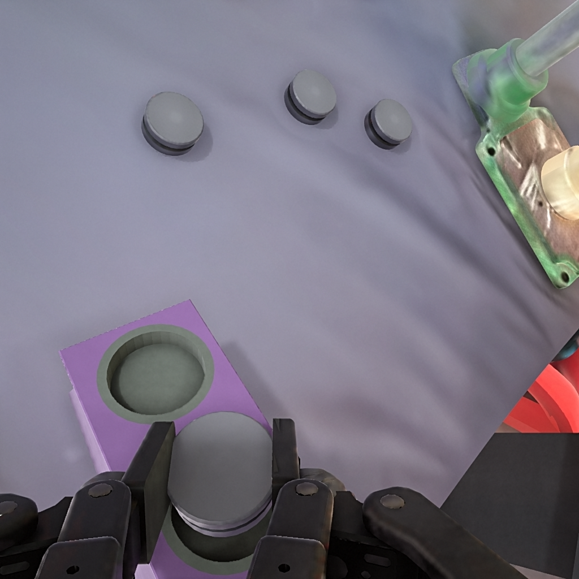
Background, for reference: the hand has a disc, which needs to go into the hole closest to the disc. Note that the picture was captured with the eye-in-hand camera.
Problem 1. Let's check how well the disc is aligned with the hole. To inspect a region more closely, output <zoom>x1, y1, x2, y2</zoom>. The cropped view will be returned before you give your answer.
<zoom>110, 369, 320, 579</zoom>
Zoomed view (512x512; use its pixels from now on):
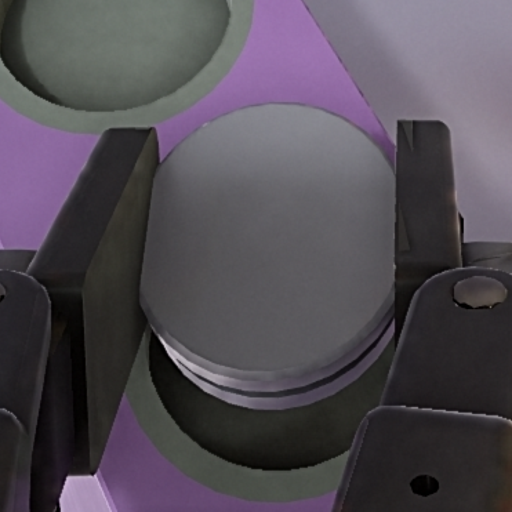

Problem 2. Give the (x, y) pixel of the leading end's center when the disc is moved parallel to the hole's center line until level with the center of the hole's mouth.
x=278, y=308

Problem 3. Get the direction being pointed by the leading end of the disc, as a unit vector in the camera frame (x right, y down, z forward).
[-0.02, 0.63, 0.78]

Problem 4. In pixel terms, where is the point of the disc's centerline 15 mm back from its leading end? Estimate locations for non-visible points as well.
x=271, y=231

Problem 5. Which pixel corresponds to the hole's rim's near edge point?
x=272, y=471

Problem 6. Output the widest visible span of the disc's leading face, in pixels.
269 px

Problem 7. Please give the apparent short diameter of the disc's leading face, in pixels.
249 px

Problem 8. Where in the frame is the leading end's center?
x=281, y=273

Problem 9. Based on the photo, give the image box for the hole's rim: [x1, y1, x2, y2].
[145, 189, 418, 470]

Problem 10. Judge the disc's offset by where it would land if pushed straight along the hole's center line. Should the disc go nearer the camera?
Yes

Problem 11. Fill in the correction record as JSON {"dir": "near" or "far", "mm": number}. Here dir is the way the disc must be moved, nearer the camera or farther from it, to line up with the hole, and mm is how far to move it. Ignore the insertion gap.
{"dir": "near", "mm": 1.6}

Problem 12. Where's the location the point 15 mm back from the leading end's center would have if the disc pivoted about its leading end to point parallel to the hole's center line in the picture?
x=284, y=230

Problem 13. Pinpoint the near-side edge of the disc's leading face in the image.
x=270, y=412

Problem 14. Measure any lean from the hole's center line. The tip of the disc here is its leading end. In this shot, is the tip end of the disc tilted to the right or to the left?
It's tilted to the right.

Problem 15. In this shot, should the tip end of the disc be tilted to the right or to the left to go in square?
It should be tilted to the left.

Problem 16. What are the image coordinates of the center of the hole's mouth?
x=284, y=320

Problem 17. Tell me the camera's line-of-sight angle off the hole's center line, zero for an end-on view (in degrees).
17 degrees
